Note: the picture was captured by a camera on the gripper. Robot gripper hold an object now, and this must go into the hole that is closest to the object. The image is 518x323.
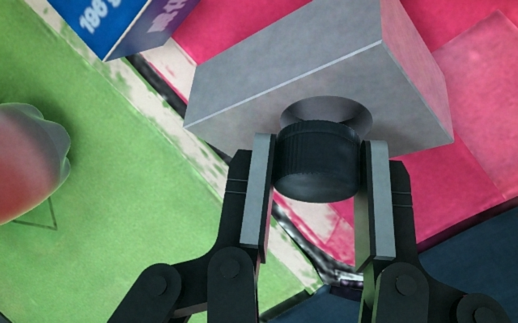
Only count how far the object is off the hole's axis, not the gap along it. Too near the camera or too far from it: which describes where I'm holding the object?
Too near the camera.
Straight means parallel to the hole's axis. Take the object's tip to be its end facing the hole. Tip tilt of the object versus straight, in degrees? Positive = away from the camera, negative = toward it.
-3.0°
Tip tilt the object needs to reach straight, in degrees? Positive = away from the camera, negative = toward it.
+3.0°
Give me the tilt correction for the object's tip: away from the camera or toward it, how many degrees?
Away from the camera, 3.0°
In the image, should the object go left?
No
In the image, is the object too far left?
Yes
